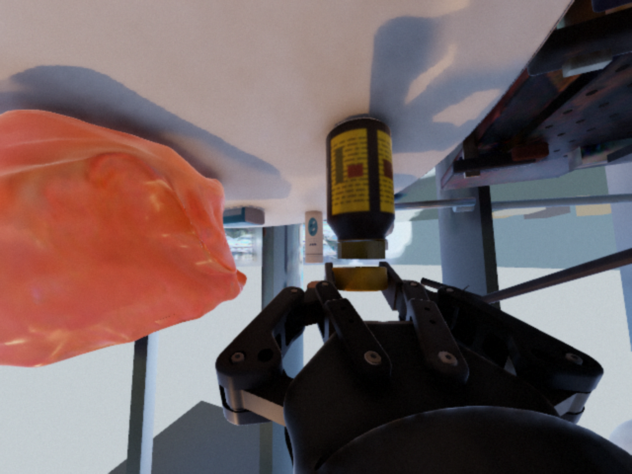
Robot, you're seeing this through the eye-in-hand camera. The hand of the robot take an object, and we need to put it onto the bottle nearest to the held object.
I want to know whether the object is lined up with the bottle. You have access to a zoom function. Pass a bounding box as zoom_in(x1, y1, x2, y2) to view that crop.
zoom_in(300, 240, 400, 340)
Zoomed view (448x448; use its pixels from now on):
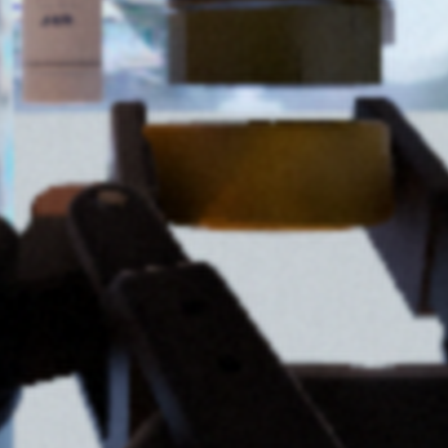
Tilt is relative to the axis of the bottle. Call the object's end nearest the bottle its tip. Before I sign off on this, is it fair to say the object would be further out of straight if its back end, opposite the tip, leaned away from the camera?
No
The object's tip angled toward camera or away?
away
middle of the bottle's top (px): [273, 85]
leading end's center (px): [260, 120]
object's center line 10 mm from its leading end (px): [262, 179]
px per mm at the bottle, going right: 6.0
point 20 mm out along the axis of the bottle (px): [276, 203]
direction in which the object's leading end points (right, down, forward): [0.00, -0.99, 0.14]
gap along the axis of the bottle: 6.0 mm
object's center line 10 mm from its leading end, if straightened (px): [261, 179]
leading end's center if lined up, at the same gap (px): [274, 120]
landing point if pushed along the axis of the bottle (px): [259, 85]
